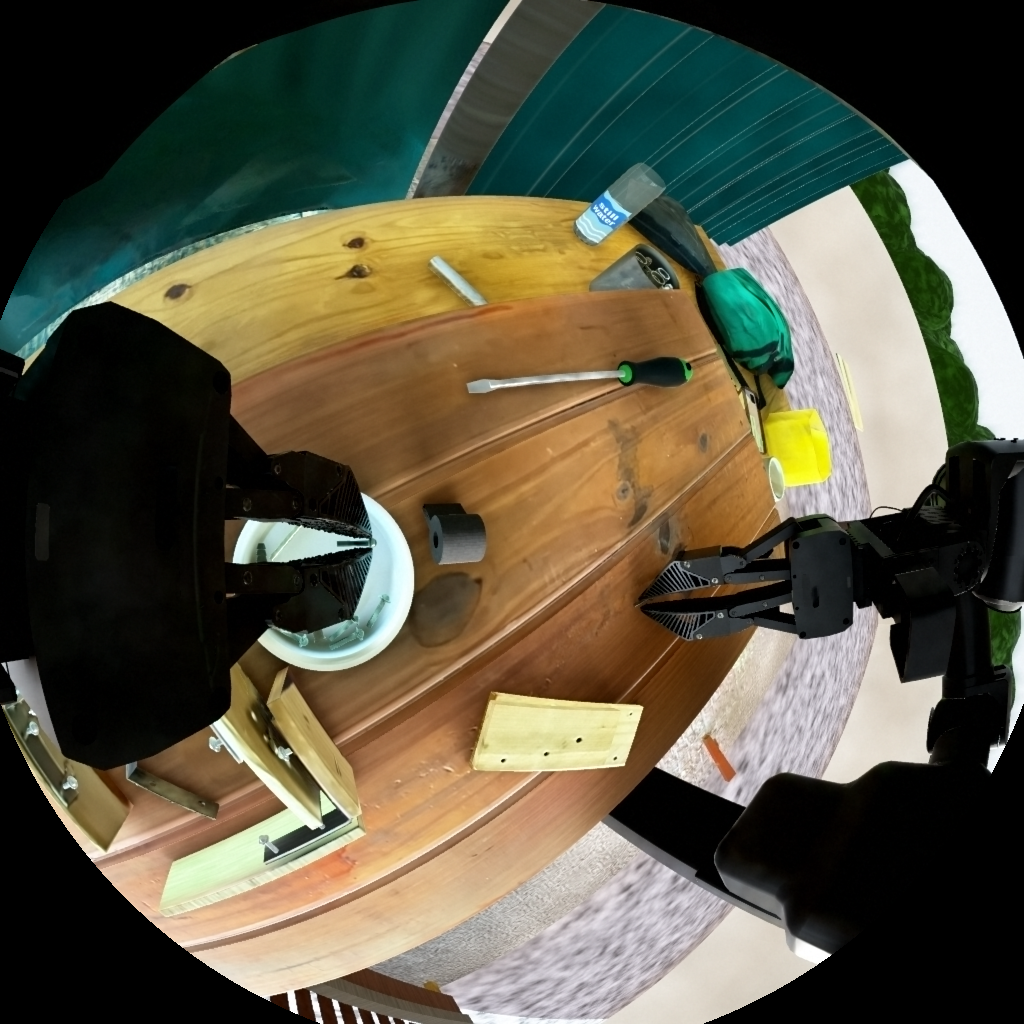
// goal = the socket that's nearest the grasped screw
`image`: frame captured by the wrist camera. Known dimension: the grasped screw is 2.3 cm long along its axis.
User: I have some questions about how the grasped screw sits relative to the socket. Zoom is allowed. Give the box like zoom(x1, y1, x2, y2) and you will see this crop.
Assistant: zoom(300, 470, 470, 640)
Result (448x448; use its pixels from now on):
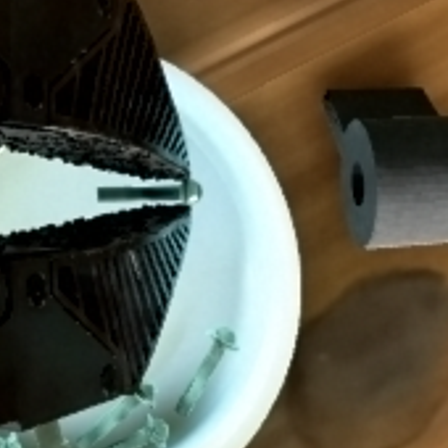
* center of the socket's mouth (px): [357, 183]
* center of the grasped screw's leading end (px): [202, 191]
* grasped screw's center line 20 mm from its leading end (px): [110, 194]
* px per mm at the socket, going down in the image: 4.8
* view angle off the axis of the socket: 74.1 deg
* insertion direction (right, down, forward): [0.89, -0.02, 0.46]
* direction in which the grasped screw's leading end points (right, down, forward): [0.97, -0.03, 0.26]
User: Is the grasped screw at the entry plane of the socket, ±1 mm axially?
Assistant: no
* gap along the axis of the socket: 31.7 mm
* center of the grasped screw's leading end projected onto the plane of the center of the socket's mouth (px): [347, 184]
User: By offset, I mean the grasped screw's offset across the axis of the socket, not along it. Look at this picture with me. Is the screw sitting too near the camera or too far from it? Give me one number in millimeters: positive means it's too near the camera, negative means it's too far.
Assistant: -8.5 mm
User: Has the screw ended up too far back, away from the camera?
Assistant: Yes
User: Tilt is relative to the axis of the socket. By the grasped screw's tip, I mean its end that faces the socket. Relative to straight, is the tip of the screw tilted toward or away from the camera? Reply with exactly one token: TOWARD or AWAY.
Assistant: TOWARD
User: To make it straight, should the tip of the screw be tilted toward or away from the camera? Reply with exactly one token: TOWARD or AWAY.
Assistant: AWAY
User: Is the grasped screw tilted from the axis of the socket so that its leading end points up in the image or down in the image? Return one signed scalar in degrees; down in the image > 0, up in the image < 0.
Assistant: 0.5
